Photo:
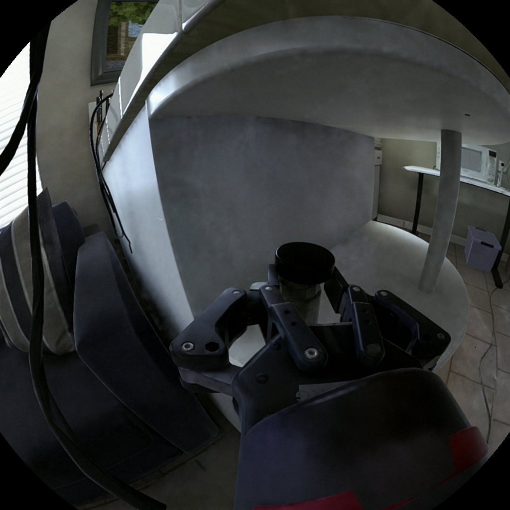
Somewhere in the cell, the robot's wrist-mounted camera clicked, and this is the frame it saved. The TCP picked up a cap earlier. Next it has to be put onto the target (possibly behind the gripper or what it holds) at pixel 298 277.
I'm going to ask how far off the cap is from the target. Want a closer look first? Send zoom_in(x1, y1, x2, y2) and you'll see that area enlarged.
zoom_in(250, 240, 360, 350)
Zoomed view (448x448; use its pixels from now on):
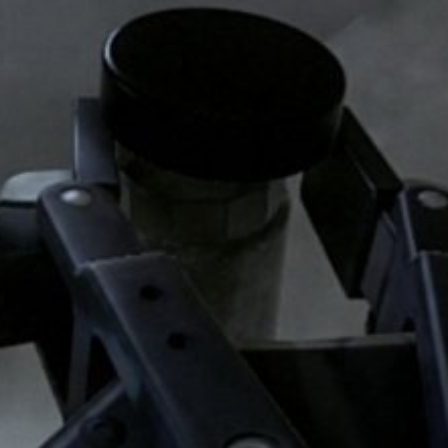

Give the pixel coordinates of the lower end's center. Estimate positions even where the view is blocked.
(218, 113)

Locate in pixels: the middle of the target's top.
(196, 151)

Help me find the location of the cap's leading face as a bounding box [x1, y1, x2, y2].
[98, 56, 336, 184]

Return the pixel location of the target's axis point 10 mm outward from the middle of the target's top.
(197, 111)

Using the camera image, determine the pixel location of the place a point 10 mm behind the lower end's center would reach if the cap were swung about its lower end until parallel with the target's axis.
(219, 65)

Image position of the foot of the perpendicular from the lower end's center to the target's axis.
(197, 71)

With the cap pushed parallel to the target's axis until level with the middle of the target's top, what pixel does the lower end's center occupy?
(215, 196)

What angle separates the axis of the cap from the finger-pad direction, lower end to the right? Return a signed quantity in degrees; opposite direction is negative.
0

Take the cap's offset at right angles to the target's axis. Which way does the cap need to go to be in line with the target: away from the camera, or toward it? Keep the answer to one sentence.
It needs to go away from the camera.

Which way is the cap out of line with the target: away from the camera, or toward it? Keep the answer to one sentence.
It is out of line toward the camera.

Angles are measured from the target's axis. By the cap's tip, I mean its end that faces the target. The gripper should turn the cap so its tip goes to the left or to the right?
So the tip goes to the right.

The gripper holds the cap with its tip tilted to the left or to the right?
The tip is tilted to the left.
